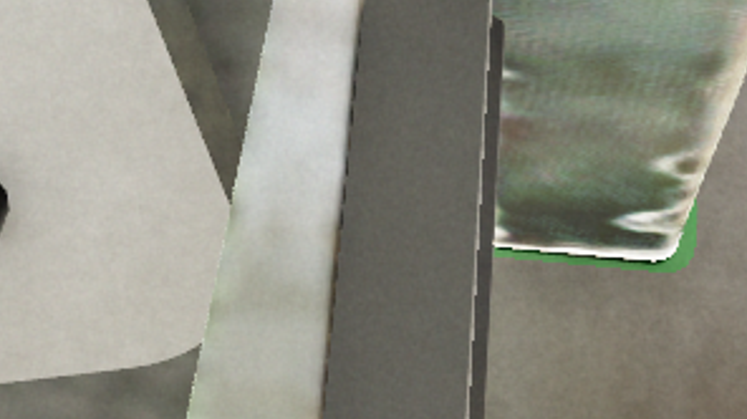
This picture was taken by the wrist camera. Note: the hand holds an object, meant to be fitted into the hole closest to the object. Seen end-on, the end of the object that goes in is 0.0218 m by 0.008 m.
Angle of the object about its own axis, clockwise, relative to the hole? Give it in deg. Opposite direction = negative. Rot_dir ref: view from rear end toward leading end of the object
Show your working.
Across its leading end, its midline runs from (480, 214) to (675, 231)
Matched to the hole, that would run from (480, 213) to (675, 232)
So it's rolled about 1° counterclockwise
Answer: -1

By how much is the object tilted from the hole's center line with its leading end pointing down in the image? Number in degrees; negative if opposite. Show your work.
Leading end at (578, 222)
50 mm back along its center line: (597, 75)
If it were straight, that would be at (591, 75)
The difference has a component of 0.6 px down in the image
At about 11.63 px/mm, that's 0.6 / 11.63 = 0.1 mm
Its rear end leans asin(0.1 / 50) = 0° that way
Answer: 0

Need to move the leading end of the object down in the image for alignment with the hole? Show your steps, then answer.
Leading end at (578, 222), hole at (581, 216)
Gap along the axis ≈ 25.1 mm
Pushed straight in, it lands at (573, 273)
Its miss has a component of 56.5 px down in the image
Scale that way ≈ 8.14 px/mm
Offset = 56.5 / 8.14 = 6.9 mm
Answer: No

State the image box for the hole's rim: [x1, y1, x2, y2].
[482, 170, 679, 264]

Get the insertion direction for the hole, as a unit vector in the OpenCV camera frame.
[-0.01, 0.29, 0.96]

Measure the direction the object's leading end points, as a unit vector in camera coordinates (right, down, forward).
[-0.02, 0.29, 0.96]
